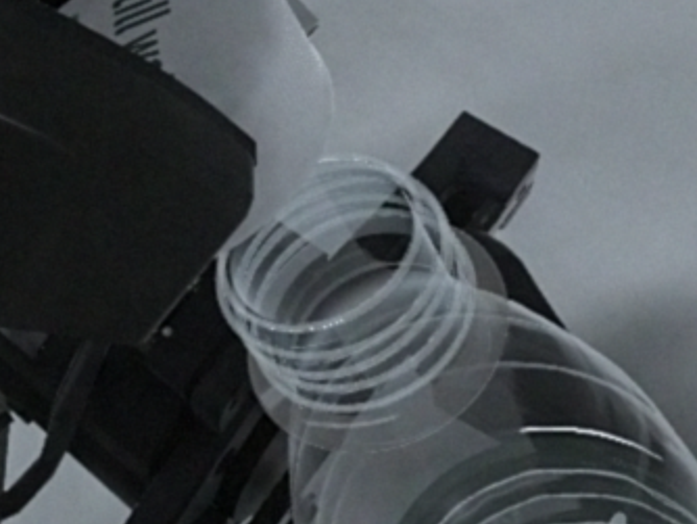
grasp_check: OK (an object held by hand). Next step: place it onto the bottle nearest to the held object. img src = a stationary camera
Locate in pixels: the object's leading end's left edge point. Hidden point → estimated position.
(46, 234)
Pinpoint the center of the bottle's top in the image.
(316, 234)
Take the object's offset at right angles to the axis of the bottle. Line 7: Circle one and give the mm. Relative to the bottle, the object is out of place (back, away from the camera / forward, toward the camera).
Forward, toward the camera, 5 mm
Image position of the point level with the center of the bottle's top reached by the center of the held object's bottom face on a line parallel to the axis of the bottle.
(284, 296)
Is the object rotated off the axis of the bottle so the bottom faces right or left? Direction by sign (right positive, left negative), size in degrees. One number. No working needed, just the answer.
0
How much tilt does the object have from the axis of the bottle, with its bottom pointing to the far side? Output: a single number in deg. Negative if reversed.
-1
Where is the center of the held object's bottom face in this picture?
(182, 144)
